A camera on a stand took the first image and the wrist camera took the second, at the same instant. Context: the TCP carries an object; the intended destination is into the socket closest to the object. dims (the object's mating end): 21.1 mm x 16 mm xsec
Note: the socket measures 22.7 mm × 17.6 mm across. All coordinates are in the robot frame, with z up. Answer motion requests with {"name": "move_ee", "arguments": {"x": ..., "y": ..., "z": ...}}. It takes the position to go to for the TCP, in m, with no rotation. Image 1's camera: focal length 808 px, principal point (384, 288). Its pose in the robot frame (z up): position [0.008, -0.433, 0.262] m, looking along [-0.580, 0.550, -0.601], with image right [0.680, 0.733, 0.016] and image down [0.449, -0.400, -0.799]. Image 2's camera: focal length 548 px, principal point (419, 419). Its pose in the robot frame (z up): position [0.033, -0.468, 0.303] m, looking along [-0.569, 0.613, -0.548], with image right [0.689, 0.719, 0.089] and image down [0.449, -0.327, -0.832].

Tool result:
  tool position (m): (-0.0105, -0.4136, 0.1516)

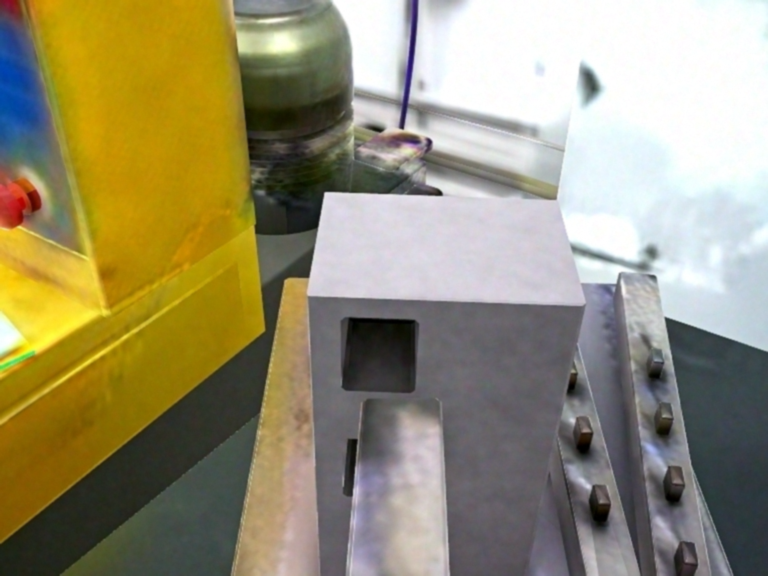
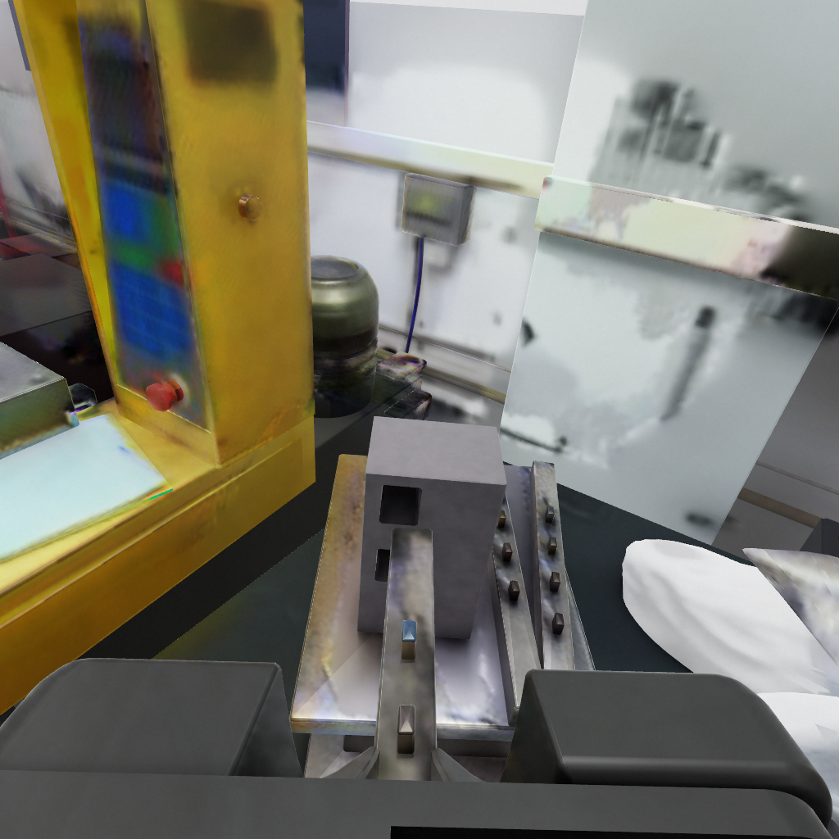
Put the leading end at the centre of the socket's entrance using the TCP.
{"name": "move_ee", "arguments": {"x": -0.0321, "y": -0.4004, "z": 0.1512}}
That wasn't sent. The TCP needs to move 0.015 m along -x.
{"name": "move_ee", "arguments": {"x": -0.0255, "y": -0.4136, "z": 0.1516}}
